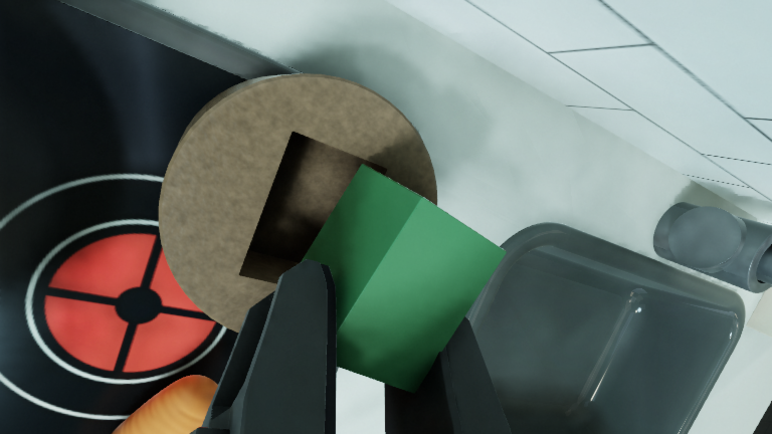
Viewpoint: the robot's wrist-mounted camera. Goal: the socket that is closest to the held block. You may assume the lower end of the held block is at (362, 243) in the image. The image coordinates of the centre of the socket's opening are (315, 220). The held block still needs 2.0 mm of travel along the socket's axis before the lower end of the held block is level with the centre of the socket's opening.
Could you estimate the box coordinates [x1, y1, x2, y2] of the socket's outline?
[238, 130, 387, 296]

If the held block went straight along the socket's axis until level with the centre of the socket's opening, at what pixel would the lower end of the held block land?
(360, 240)

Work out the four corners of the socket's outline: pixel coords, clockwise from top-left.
(292, 130), (387, 168), (335, 296), (238, 275)

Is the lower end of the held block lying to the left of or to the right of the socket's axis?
right

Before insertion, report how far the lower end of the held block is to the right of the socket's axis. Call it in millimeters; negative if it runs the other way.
13

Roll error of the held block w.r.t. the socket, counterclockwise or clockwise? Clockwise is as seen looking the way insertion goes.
clockwise

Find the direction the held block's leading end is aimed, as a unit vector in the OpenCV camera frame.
[-0.37, -0.29, 0.88]

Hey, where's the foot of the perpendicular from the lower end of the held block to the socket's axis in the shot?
(317, 222)

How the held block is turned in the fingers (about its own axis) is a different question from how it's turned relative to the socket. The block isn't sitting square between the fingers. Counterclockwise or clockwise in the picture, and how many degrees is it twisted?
Clockwise, 9°

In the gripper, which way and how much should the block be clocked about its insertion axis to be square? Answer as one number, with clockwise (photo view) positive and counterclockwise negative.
-9°

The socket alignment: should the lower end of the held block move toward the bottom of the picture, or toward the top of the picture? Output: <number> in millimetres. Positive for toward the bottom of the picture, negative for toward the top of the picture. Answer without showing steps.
-8

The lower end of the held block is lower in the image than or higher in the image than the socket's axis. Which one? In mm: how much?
8 mm lower

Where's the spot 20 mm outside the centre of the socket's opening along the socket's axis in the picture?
(334, 245)
